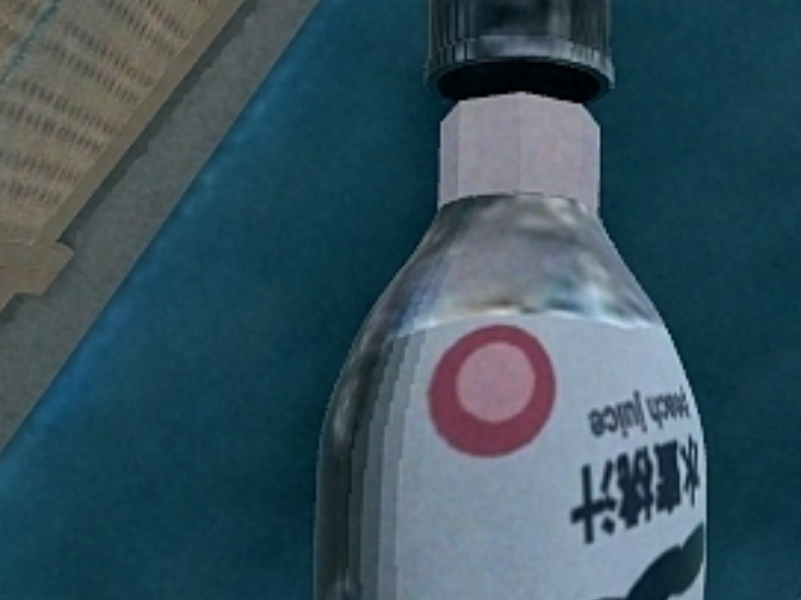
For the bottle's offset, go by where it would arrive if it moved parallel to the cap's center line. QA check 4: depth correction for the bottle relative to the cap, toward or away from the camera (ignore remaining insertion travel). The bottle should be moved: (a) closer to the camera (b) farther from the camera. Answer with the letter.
b

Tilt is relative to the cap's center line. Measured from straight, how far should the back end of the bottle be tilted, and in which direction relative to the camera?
5°, away from the camera

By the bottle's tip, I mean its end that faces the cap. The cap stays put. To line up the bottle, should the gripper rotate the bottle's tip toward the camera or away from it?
Rotate the tip 5° toward the camera.
